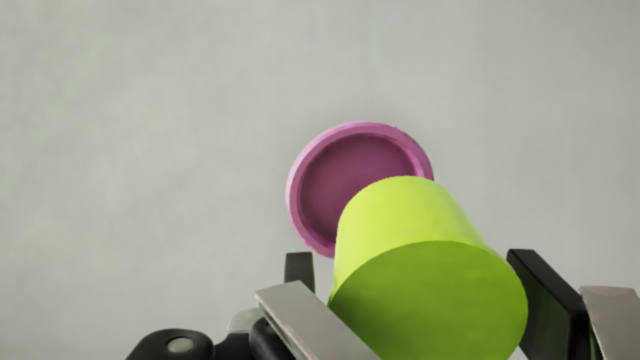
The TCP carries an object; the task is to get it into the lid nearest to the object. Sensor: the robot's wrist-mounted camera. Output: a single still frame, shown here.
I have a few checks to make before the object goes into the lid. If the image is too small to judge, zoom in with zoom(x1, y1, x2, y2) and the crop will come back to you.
zoom(260, 80, 540, 360)
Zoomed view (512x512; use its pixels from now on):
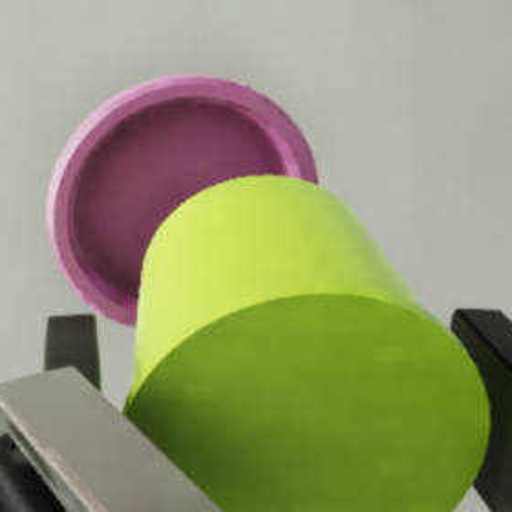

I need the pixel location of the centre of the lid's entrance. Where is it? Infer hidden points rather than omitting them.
[185, 208]

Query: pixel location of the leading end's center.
[255, 270]

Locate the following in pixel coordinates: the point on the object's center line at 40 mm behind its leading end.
[308, 414]

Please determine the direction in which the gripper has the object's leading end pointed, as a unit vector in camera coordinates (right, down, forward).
[-0.06, -0.40, 0.91]

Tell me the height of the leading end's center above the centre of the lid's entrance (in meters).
0.024 m

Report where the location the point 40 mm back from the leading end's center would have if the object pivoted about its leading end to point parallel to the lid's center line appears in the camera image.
[334, 364]

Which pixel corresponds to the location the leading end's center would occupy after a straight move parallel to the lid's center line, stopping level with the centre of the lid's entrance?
[222, 230]

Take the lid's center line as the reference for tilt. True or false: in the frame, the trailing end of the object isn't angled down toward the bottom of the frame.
False

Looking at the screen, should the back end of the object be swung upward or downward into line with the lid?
upward

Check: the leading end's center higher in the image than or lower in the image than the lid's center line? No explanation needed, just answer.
Lower

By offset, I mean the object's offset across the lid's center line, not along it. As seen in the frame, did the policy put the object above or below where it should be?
Below

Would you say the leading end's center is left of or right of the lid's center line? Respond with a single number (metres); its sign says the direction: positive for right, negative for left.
0.007

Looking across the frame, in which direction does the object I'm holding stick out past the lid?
To the right.
